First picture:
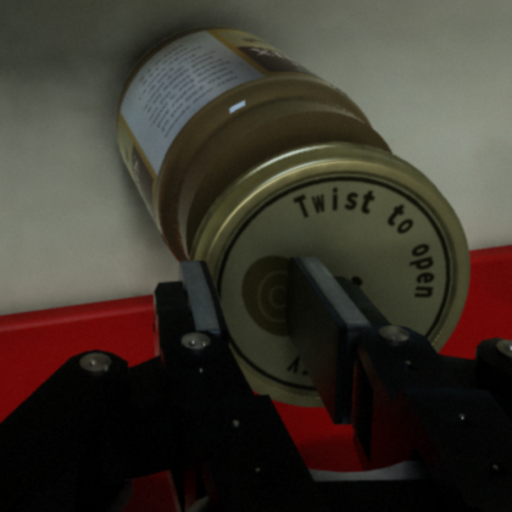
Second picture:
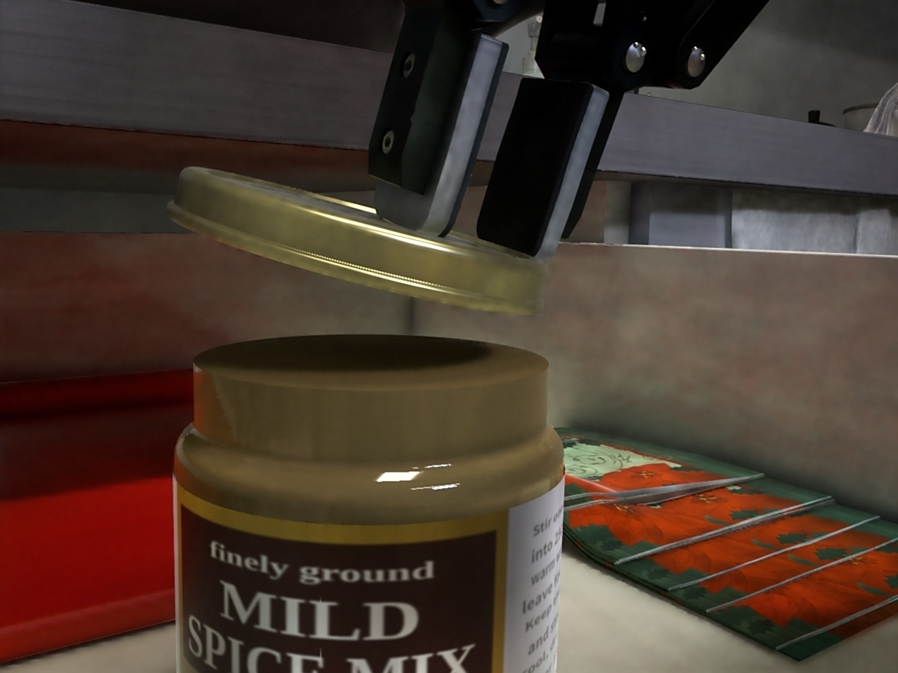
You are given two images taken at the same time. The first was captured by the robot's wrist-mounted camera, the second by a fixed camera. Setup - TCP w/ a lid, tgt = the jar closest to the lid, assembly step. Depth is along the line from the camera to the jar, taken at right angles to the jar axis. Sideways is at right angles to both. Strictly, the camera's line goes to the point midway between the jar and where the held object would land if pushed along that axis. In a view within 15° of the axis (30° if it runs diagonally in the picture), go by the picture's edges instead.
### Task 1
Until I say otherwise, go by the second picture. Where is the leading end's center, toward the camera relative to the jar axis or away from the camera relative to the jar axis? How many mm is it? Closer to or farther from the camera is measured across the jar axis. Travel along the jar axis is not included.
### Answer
Away, 6 mm

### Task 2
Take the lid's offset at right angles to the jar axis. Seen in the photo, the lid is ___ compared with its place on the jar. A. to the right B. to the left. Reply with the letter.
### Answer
B

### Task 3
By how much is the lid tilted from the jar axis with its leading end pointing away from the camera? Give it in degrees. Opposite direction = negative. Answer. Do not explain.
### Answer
3

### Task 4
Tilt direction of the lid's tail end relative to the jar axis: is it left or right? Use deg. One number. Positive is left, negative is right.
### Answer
-14

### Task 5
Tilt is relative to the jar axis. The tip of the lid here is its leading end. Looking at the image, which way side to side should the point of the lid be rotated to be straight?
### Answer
Right
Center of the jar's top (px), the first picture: (296, 218)
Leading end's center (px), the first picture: (322, 273)
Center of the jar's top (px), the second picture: (374, 356)
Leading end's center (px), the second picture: (360, 260)
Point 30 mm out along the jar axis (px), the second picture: (376, 197)
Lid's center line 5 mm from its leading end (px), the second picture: (366, 235)
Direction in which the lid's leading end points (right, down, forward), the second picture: [-0.26, 0.95, 0.16]
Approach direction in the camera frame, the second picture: [-0.02, 0.99, 0.13]
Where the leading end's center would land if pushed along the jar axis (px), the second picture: (359, 352)
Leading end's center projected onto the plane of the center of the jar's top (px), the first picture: (293, 237)

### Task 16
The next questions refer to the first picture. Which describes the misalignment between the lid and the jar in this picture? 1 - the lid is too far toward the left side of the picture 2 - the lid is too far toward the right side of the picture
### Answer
1

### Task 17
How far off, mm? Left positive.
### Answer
4 mm

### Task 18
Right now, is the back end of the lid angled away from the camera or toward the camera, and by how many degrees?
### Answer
Toward the camera, 14 degrees

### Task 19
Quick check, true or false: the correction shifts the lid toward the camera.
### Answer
True

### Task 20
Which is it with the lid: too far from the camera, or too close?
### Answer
Too far from the camera, 5 mm.
